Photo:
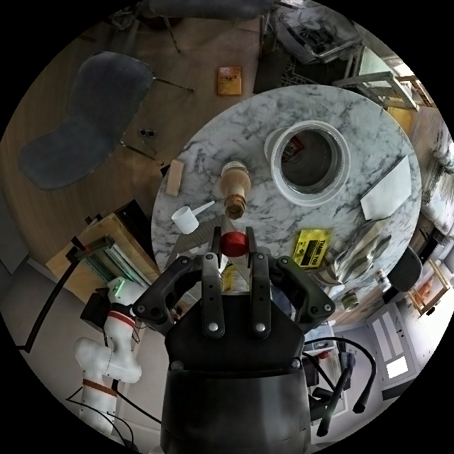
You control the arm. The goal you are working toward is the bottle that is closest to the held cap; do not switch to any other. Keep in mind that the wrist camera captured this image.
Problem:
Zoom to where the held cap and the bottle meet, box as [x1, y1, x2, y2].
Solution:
[190, 170, 290, 270]
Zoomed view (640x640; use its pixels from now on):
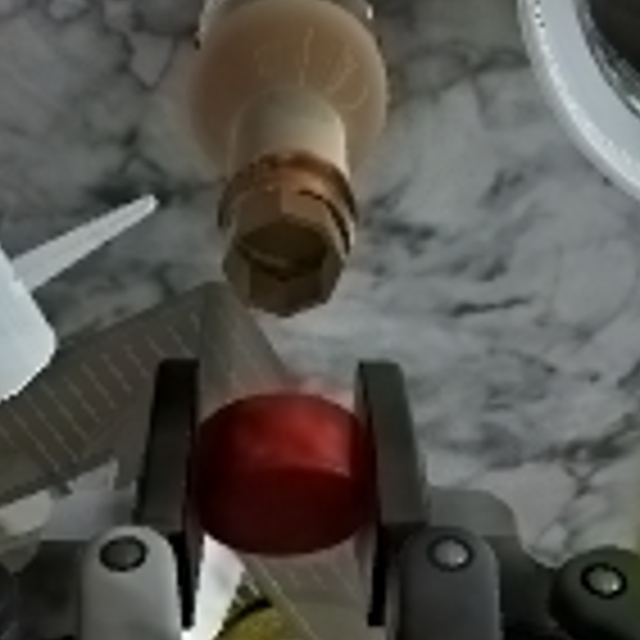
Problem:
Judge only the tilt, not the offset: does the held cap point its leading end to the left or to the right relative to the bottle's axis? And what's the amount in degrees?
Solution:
0°
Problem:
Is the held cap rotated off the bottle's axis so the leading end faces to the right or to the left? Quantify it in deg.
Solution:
0°
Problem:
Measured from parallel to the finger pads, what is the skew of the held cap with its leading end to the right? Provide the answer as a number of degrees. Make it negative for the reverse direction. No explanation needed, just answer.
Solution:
2
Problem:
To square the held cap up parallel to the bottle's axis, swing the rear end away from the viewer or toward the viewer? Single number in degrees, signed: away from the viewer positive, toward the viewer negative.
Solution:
-13
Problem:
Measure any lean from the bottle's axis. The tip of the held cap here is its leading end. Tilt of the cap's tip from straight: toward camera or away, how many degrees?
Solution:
Toward, 13°
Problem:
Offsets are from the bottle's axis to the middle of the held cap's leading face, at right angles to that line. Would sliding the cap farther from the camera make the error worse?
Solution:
Yes
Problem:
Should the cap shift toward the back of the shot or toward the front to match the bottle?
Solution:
Toward the front
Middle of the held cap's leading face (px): [279, 443]
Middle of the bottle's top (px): [282, 266]
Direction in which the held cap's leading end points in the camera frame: [0.04, -0.75, 0.66]
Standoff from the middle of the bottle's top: 36 mm
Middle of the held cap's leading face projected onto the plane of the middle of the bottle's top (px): [280, 312]
